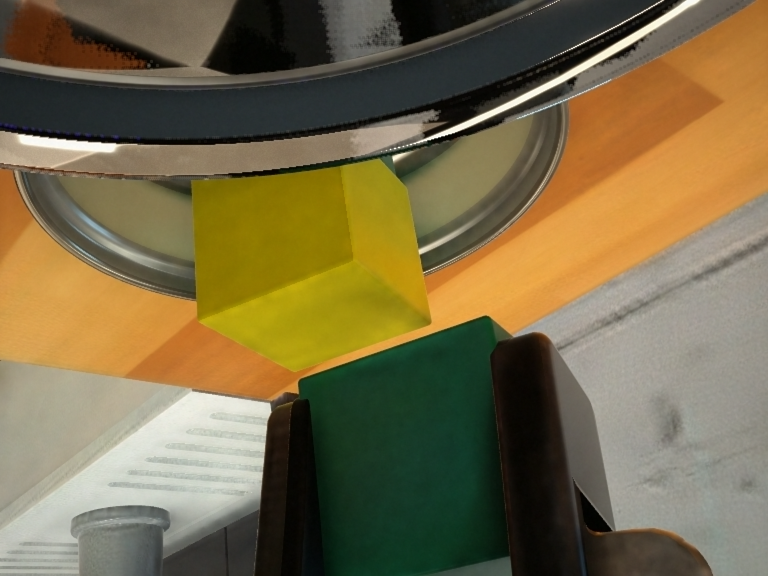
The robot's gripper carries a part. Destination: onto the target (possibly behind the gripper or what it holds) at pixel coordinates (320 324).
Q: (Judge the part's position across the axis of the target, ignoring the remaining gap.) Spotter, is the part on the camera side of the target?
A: Yes
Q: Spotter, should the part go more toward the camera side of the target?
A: No
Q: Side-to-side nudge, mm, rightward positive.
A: -16.2 mm
